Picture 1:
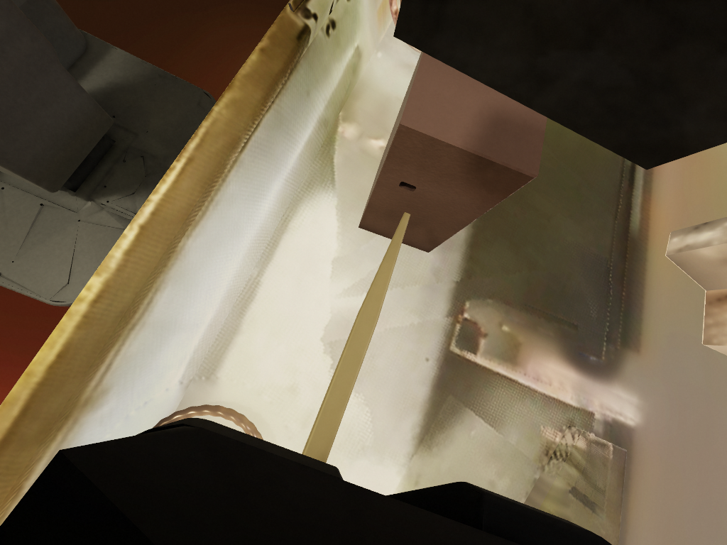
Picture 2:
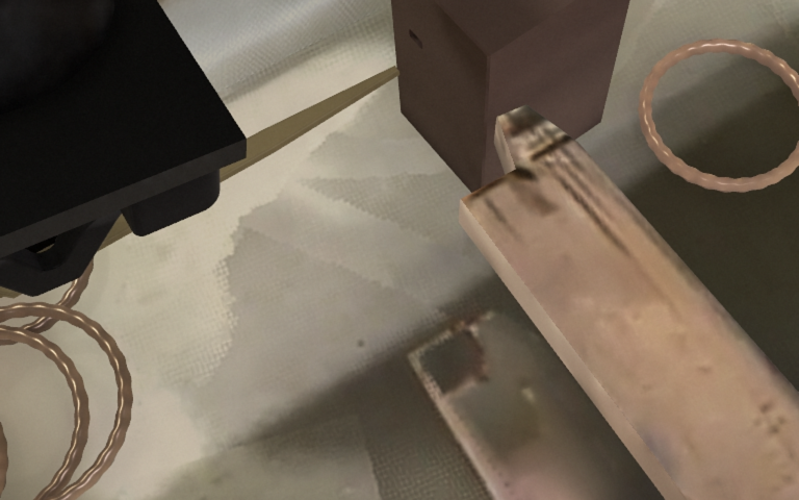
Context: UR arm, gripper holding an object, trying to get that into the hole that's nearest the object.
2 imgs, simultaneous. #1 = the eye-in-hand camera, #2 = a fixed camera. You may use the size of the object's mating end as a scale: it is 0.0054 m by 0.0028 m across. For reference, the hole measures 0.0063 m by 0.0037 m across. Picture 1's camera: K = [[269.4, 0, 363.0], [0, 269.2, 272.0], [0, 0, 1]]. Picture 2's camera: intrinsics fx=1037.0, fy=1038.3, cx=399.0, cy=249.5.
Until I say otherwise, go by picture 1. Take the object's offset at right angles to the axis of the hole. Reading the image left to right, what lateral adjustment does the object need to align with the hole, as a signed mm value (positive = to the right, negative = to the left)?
-3 mm
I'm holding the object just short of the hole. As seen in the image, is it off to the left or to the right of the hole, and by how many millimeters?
To the right, 3 mm
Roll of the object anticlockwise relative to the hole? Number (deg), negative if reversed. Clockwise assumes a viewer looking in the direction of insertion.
1
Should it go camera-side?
Yes.
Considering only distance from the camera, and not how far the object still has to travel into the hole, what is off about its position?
It is too far from the camera
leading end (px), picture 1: [407, 214]
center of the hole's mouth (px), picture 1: [407, 186]
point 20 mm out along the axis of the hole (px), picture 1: [393, 233]
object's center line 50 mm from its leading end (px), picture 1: [359, 340]
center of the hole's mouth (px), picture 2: [415, 39]
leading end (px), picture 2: [397, 70]
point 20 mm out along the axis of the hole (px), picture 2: [358, 75]
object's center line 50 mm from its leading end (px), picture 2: [242, 155]
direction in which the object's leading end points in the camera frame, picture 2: [0.85, -0.50, 0.19]
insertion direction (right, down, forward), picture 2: [0.81, -0.55, 0.21]
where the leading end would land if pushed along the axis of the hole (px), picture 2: [423, 53]
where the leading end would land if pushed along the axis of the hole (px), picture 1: [413, 193]
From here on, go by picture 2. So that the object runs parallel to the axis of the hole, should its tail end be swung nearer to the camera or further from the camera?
nearer
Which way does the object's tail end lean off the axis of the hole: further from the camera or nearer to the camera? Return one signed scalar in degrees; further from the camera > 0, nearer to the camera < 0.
2
